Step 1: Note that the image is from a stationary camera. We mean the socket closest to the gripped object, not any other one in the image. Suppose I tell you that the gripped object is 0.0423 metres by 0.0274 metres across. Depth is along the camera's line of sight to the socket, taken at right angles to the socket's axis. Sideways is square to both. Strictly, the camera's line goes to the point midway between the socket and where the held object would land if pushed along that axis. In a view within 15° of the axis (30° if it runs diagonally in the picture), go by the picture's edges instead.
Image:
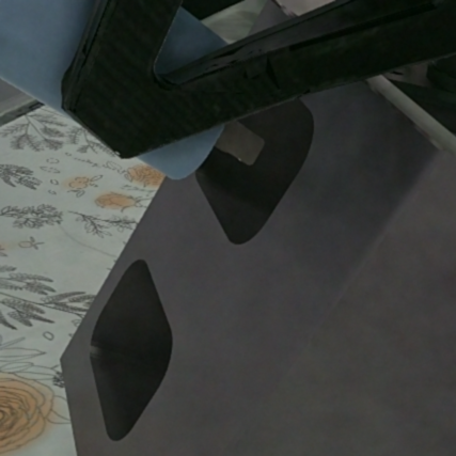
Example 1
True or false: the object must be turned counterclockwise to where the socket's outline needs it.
False
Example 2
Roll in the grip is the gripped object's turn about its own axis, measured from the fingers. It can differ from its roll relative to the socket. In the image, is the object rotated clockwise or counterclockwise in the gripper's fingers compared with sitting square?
counterclockwise
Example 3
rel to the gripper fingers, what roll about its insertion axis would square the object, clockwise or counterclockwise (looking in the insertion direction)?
clockwise
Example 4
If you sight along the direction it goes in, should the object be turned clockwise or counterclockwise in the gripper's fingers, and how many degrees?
Clockwise, 13 degrees
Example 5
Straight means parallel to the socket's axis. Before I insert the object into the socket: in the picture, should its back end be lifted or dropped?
Dropped
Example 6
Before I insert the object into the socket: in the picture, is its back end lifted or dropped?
Lifted
